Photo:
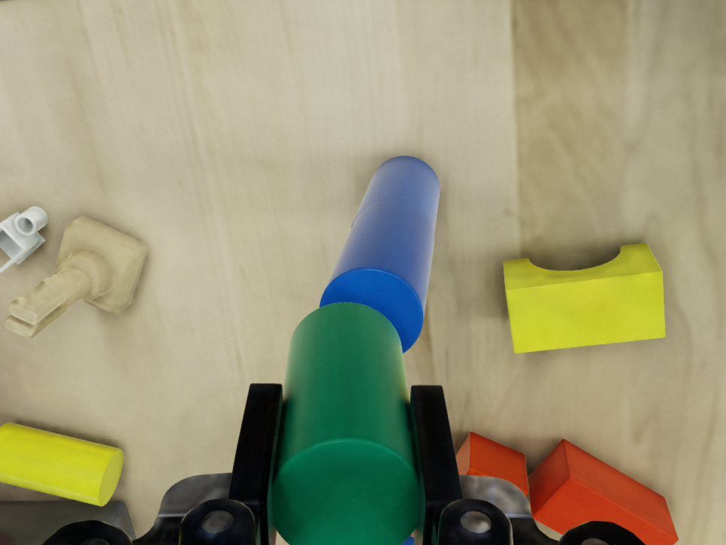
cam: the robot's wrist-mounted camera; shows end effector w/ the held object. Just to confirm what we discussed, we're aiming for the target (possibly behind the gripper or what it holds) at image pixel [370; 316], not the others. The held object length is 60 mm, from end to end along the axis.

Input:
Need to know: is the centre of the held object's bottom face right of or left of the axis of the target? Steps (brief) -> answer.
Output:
Leading end at x=345, y=352, target at x=370, y=316
Gap along the axis ≈ 17.0 mm
Pushed straight on, it lands at x=354, y=322
Its miss has a component of 13.4 px left
Scale that way ≈ 3.58 px/mm
Offset = 13.4 / 3.58 = 3.7 mm
Answer: Left
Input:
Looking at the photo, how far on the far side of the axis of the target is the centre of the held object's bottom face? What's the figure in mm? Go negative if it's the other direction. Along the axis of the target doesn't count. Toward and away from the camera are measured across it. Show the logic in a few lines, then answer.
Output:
Leading end at x=345, y=352, target at x=370, y=316
Gap along the axis ≈ 17.0 mm
Pushed straight on, it lands at x=354, y=322
Its miss has a component of 9.9 px farther from the camera
Scale that way ≈ 3.15 px/mm
Offset = 9.9 / 3.15 = 3.1 mm
Answer: 3.1
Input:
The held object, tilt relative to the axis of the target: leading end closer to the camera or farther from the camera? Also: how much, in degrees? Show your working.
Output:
Leading end at x=345, y=352
50 mm back along its center line: x=346, y=473
If it were straight, that would be at x=306, y=476
The difference has a component of 12.3 px closer to the camera
At about 3.95 px/mm, that's 12.3 / 3.95 = 3.1 mm
Its tail end leans asin(3.1 / 50) = 4° that way, so its leading end points farther from the camera
Answer: Farther, 4°
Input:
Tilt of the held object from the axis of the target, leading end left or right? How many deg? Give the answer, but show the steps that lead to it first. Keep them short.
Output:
Leading end at x=345, y=352
50 mm back along its center line: x=346, y=473
If it were straight, that would be at x=306, y=476
The difference has a component of 36.9 px right
At about 5.01 px/mm, that's 36.9 / 5.01 = 7.4 mm
Its tail end leans asin(7.4 / 50) = 9° that way, so its leading end points left
Answer: Left, 9°
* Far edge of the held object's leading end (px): x=332, y=399
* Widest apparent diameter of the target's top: 106 px
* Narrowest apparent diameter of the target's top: 92 px
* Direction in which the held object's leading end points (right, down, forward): [-0.04, -0.40, 0.92]
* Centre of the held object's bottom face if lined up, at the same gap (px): x=362, y=346
